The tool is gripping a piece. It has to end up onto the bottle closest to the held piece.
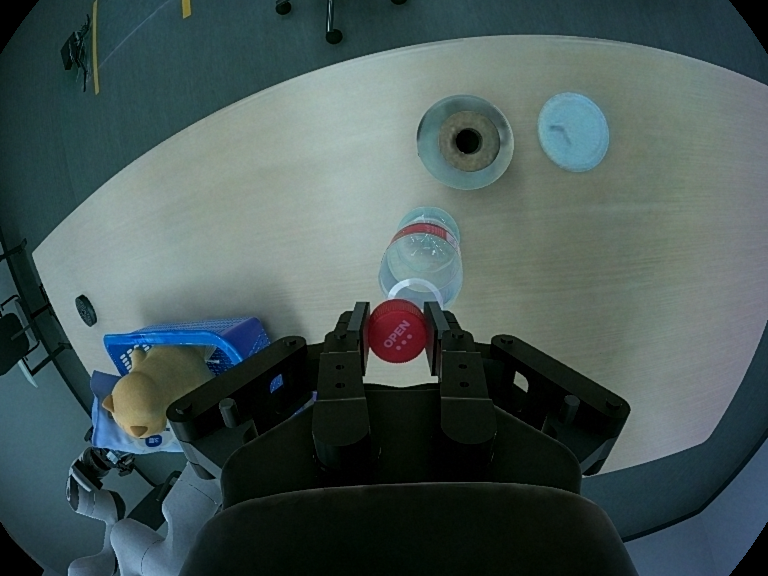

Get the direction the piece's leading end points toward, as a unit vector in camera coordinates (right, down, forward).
[0.02, -0.29, 0.96]

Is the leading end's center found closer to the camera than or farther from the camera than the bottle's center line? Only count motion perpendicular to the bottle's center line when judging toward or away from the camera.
Farther

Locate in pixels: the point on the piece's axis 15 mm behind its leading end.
(397,338)

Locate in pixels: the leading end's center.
(397,325)

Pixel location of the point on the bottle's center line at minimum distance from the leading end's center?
(410,326)

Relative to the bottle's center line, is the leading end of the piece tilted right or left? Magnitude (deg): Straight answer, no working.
Left, 7°

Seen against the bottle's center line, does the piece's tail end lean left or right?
Right

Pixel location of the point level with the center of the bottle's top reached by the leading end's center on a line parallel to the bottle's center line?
(403,303)

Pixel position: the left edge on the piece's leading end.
(369,320)

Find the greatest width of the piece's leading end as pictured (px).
57 px

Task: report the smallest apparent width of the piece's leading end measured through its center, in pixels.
52 px

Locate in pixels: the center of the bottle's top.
(414,304)

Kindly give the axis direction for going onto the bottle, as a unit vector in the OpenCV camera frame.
[0.19, -0.44, 0.88]

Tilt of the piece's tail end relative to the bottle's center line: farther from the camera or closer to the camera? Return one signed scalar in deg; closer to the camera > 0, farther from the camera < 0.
+11

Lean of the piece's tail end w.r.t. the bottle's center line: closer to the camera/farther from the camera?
Closer

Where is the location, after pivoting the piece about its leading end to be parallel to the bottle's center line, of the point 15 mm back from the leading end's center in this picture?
(392,343)
